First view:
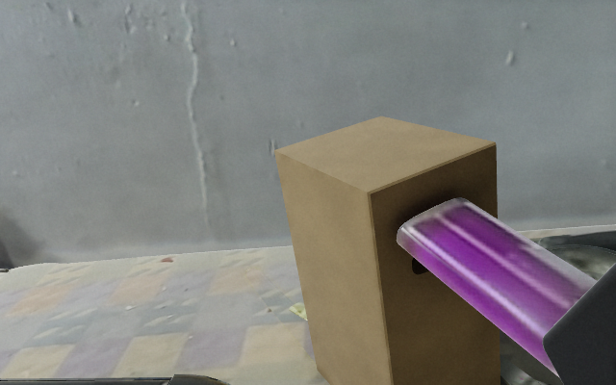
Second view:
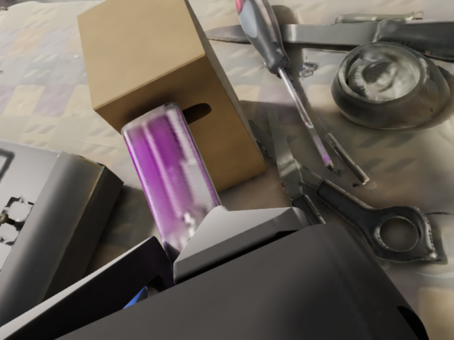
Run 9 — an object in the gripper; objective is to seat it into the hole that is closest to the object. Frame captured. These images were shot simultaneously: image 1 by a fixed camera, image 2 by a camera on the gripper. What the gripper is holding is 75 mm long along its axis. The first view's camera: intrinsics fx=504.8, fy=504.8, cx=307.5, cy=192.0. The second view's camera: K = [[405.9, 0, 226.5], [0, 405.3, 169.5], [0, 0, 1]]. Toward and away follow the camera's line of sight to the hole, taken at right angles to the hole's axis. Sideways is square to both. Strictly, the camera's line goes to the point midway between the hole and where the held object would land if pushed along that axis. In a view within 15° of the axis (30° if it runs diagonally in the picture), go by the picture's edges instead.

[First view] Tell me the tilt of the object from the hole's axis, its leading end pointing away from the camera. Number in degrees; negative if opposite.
-10
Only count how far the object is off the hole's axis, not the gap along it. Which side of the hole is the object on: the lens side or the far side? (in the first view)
the lens side
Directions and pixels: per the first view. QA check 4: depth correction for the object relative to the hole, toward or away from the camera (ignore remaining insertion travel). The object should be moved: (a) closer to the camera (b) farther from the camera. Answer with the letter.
b
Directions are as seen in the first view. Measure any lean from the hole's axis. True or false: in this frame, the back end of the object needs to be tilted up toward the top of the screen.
True
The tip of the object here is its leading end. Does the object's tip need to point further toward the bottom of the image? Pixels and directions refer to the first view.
Yes
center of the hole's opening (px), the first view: (446, 248)
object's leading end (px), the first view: (430, 218)
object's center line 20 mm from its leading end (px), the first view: (491, 262)
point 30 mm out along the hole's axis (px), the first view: (540, 295)
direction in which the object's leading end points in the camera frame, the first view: [-0.52, -0.47, 0.71]
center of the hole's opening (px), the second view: (181, 119)
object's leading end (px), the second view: (148, 116)
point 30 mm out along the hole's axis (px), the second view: (201, 182)
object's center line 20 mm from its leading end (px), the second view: (167, 165)
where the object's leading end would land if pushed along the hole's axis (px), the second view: (146, 109)
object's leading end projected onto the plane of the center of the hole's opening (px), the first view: (420, 213)
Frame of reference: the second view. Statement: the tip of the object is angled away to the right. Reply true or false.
false
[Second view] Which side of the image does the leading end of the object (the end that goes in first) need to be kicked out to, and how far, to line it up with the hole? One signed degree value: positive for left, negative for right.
-5°
